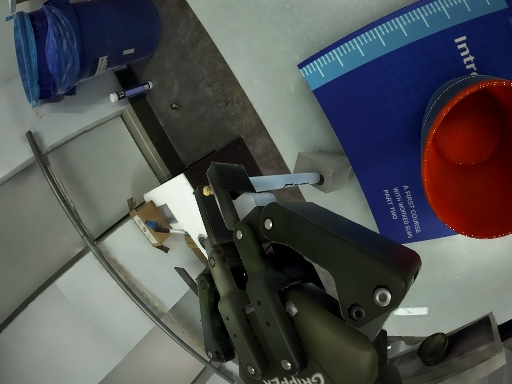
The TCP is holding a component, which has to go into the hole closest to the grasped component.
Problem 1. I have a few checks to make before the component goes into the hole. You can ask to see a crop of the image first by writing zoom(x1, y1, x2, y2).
zoom(240, 140, 340, 240)
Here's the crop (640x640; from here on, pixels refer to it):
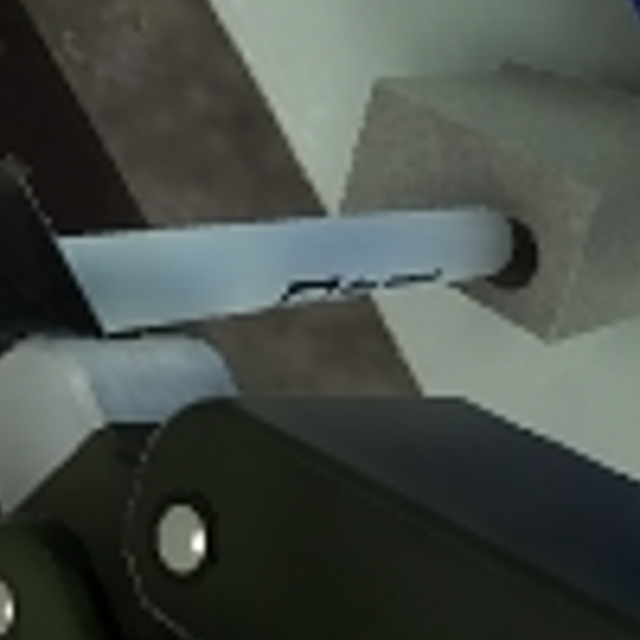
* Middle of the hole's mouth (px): x=508, y=254
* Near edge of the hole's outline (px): x=538, y=247
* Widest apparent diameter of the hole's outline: 75 px
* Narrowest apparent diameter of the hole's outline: 61 px
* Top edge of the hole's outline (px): x=500, y=217
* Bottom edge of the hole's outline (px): x=516, y=290
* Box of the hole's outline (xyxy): [478, 217, 539, 290]
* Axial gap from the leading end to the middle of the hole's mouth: 1 mm
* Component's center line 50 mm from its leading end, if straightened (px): x=261, y=286
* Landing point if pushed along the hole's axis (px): x=490, y=240
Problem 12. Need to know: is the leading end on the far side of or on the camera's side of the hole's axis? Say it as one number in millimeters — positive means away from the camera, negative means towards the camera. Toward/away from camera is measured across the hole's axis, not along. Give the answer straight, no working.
3
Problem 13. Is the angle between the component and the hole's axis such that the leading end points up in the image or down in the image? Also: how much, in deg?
Down, 2 degrees
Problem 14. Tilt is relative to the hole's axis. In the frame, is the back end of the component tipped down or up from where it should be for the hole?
up
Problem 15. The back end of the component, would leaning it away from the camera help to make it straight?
Yes
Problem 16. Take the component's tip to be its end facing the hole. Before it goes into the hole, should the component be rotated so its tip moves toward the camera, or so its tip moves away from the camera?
It should be rotated so its tip moves toward the camera.
